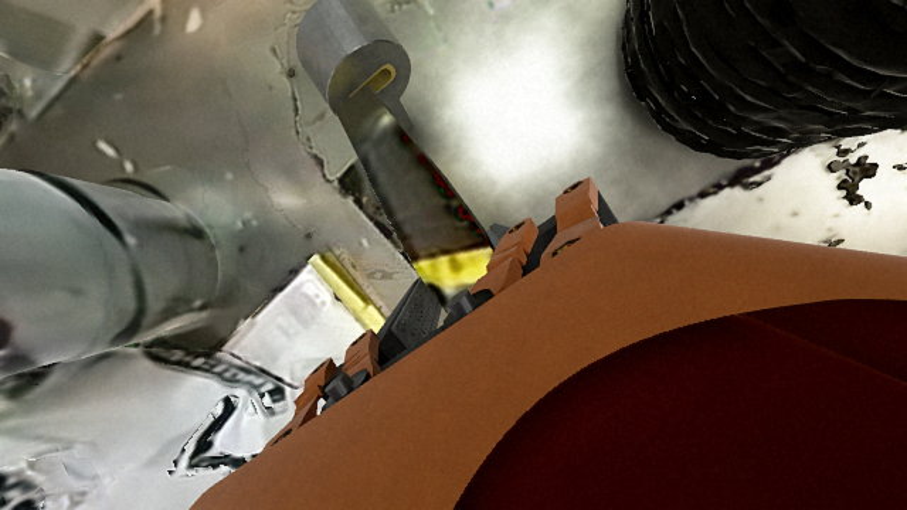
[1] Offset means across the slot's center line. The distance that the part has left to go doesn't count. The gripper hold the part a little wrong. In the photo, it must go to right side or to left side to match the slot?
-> Right side
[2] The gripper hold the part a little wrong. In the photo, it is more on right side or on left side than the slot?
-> Left side
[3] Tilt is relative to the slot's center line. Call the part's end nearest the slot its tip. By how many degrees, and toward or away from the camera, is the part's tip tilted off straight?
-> 6 degrees, away from the camera.
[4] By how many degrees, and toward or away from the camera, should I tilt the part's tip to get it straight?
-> 6 degrees, toward the camera.
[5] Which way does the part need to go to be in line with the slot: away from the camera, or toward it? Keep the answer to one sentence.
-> It needs to go away from the camera.
